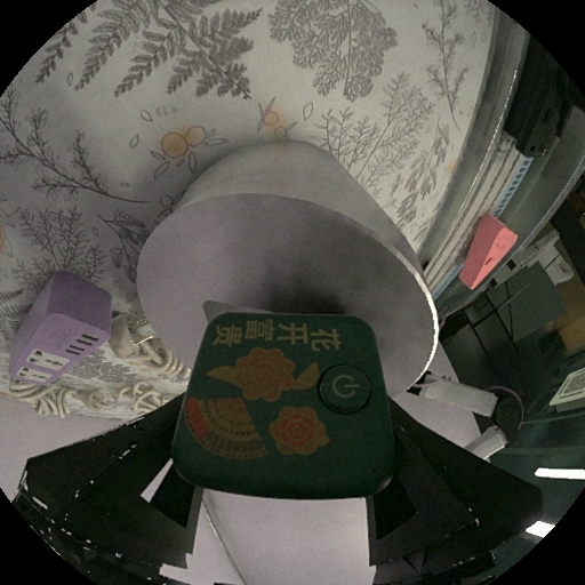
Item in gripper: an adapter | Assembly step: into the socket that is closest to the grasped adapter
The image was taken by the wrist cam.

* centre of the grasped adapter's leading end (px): (291, 353)
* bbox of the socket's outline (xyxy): [200, 298, 342, 392]
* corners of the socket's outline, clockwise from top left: (200, 298), (342, 323), (324, 392), (226, 371)
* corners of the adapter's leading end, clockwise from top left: (220, 307), (361, 312), (338, 382), (244, 378)
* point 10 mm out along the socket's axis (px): (264, 371)
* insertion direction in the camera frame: [0.21, -0.64, 0.74]
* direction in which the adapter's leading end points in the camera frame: [0.04, -0.68, 0.73]
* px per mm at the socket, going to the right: 2.1
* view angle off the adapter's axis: 58°
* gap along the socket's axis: 4.8 mm
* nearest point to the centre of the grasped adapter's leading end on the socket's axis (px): (267, 362)
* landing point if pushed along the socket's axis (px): (293, 345)
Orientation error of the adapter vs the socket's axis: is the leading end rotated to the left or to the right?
left
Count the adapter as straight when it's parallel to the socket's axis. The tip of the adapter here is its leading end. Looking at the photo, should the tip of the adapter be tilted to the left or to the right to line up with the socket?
To the right.
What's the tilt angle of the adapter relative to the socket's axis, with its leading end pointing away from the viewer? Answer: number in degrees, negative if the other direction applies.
0
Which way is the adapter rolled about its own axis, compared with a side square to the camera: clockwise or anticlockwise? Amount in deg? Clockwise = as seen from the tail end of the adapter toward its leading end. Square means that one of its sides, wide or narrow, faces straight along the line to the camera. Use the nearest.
anticlockwise, 2°
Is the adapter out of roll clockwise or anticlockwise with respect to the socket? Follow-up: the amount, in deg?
anticlockwise, 1°
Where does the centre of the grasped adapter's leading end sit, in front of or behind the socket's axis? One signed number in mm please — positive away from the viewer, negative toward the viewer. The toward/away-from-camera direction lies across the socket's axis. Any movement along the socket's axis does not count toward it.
-12.7
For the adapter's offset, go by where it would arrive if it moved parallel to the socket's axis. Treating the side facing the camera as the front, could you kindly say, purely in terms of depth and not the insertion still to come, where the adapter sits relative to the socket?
In front of it
